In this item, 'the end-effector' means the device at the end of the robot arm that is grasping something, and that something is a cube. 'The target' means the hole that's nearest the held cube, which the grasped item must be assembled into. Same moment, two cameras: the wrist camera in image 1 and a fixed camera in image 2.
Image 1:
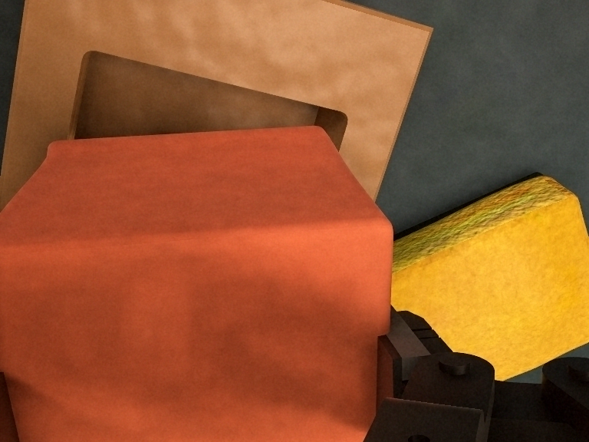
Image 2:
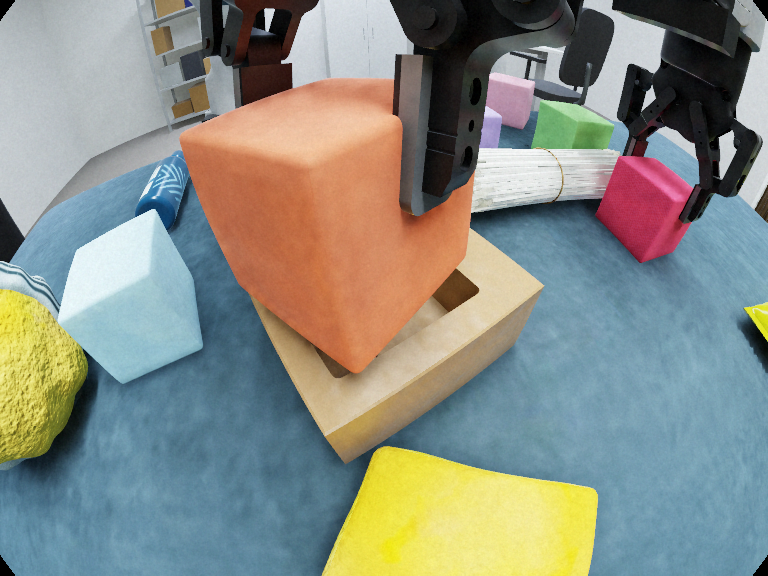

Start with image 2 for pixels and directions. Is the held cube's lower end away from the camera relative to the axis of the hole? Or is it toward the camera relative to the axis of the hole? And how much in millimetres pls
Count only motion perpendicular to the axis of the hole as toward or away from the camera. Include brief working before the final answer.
Image 2: leading end at x=350, y=271, hole at x=366, y=276
Image 1: leading end at x=199, y=254, hole at x=193, y=208
Let g be the gap along the axis, d the offset away from image 2's camera, and s the offset to the right in image 2
s ≈ -6.6 mm
In image 2 it looks 2.6 mm out along the axis: 0.69 g + 0.72 d + 0.02 s = 2.6
In image 1 it looks 12.9 mm out along the axis: 0.37 g - 0.68 d - 0.64 s = 12.9
Solving: g = 11.0 mm, d = -6.8 mm
Answer: toward, 6.8 mm
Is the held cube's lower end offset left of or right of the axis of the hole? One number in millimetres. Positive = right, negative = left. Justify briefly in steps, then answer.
Leading end at x=350, y=271, hole at x=366, y=276
Gap along the axis ≈ 11.1 mm
Pushed straight in, it lands at x=353, y=289
Its miss has a component of 14.8 px left
Scale that way ≈ 2.25 px/mm
Offset = 14.8 / 2.25 = 6.6 mm
Answer: -6.6
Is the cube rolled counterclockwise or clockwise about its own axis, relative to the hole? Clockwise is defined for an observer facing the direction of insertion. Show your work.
Across its leading end, its midline runs from x=287, y=325 to x=400, y=230
Matched to the hole, that would run from x=274, y=310 to x=417, y=239
So it's rolled about 17° counterclockwise
Answer: counterclockwise
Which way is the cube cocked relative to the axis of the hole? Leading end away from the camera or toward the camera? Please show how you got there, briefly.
If it were straight, the cube would be seen about 45° from end-on
It's seen about 48° from end-on
Its back end leans 48 - 45 = 3° away from the camera, so its leading end points toward the camera
Answer: toward
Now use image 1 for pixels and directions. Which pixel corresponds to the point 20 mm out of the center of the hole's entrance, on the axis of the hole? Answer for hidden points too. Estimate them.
x=197, y=236
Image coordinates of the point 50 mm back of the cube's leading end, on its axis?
x=201, y=354
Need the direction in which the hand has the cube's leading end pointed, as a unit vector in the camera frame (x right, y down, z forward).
[-0.13, -0.37, 0.92]
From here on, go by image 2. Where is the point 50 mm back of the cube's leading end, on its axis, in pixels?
x=331, y=157
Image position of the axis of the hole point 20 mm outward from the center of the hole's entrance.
x=363, y=242
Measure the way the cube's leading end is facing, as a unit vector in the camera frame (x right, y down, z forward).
[0.06, 0.70, 0.72]
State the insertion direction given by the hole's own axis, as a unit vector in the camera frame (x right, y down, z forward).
[0.03, 0.66, 0.75]
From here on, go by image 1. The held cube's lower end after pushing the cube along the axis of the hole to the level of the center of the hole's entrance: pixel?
x=197, y=238
